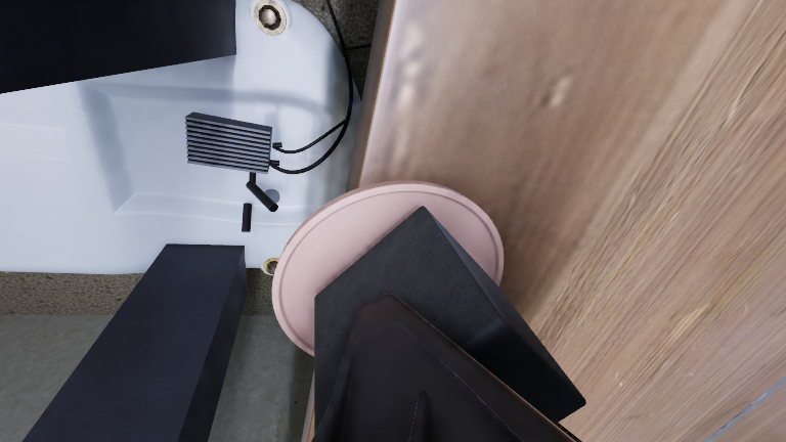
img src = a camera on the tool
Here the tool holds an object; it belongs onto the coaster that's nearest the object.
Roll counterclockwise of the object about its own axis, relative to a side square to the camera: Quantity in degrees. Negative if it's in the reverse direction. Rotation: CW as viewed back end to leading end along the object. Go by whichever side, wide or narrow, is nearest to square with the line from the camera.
22

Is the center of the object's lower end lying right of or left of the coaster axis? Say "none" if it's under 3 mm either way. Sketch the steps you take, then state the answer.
Leading end at (411, 289), coaster at (395, 290)
Gap along the axis ≈ 4.6 mm
Pushed straight on, it lands at (408, 281)
Its miss has a component of 15.3 px right
Scale that way ≈ 2.45 px/mm
Offset = 15.3 / 2.45 = 6.2 mm
Answer: Right

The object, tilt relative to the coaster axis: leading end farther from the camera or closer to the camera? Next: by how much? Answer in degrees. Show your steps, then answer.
Leading end at (411, 289)
10 mm back along its center line: (418, 307)
If it were straight, that would be at (418, 307)
The difference has a component of 0.3 px closer to the camera
At about 1.87 px/mm, that's 0.3 / 1.87 = 0.2 mm
Its back end leans asin(0.2 / 10) = 1° that way, so its leading end points farther from the camera
Answer: Farther, 1°

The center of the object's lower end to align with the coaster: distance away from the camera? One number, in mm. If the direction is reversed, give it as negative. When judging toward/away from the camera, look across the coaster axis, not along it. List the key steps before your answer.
Leading end at (411, 289), coaster at (395, 290)
Gap along the axis ≈ 4.6 mm
Pushed straight on, it lands at (408, 281)
Its miss has a component of 3.8 px closer to the camera
Scale that way ≈ 1.79 px/mm
Offset = 3.8 / 1.79 = 2.1 mm
Answer: 2.1

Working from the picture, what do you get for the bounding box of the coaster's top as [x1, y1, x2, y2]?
[280, 190, 496, 362]

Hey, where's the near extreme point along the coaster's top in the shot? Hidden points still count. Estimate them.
(360, 197)

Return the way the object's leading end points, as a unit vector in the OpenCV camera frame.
[-0.22, -0.48, 0.85]

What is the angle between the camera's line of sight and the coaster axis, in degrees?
45°

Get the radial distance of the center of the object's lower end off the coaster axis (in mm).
6.6 mm
